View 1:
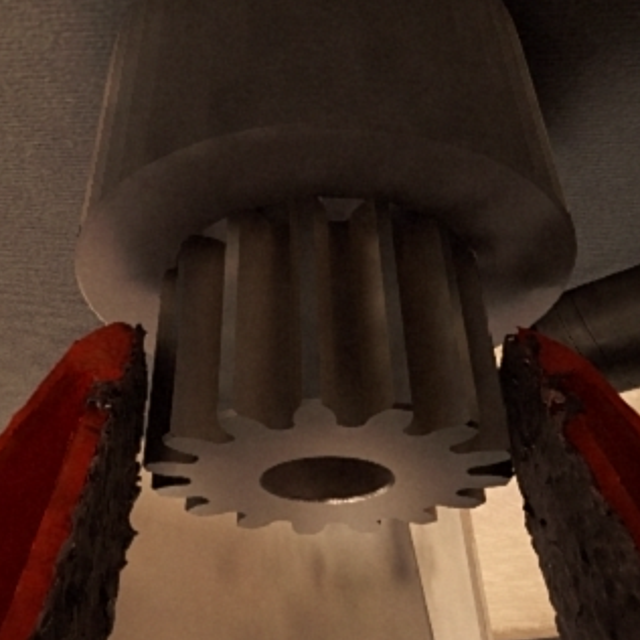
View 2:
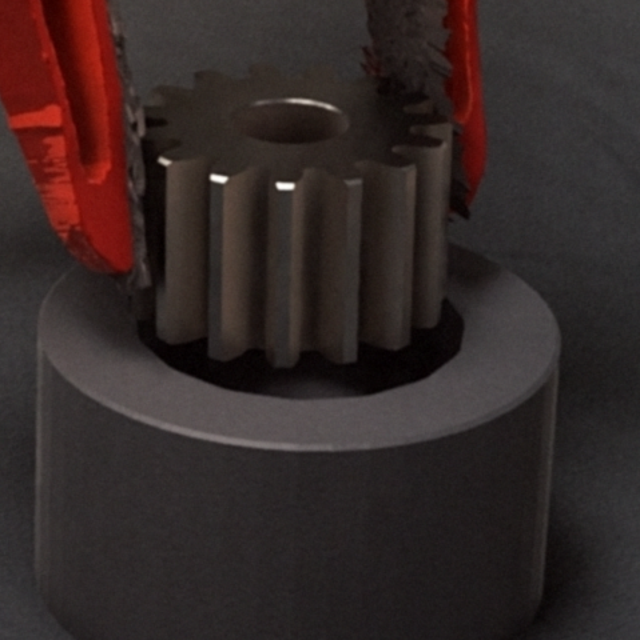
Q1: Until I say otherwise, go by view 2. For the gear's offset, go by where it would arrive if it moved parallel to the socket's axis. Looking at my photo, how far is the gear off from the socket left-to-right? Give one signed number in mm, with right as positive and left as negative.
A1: -2.1 mm

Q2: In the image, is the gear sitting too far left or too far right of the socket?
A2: Left

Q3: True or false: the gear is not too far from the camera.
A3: False

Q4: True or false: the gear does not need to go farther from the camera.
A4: True
